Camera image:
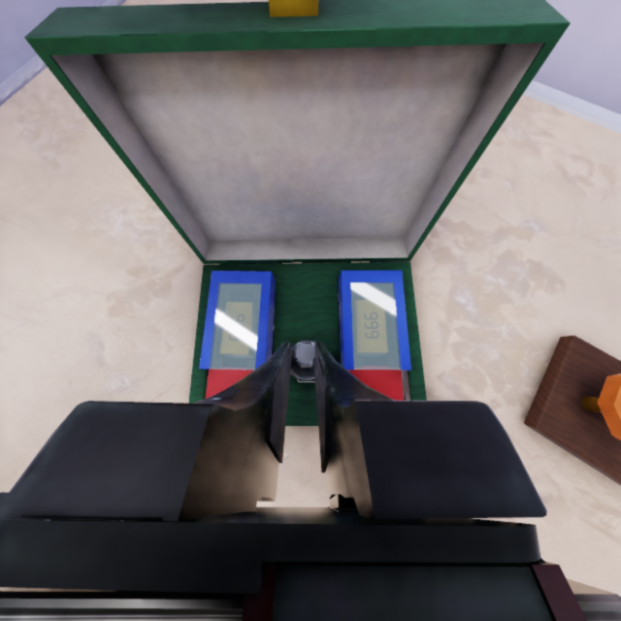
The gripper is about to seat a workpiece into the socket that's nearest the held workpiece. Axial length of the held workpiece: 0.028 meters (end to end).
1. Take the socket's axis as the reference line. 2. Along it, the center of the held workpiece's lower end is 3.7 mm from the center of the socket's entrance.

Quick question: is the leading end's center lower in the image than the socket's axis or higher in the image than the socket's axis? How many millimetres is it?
0.0 mm
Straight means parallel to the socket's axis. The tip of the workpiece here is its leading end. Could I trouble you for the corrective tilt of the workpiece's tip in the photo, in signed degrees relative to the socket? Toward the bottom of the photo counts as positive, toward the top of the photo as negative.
-12°
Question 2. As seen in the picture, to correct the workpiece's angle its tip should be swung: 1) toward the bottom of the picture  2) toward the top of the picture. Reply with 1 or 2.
2
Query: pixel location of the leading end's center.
[306, 362]
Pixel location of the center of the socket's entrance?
[306, 362]
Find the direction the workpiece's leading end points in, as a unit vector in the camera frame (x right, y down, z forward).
[0.01, 0.41, 0.91]
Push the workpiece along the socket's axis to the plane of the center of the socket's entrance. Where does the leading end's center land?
[307, 362]
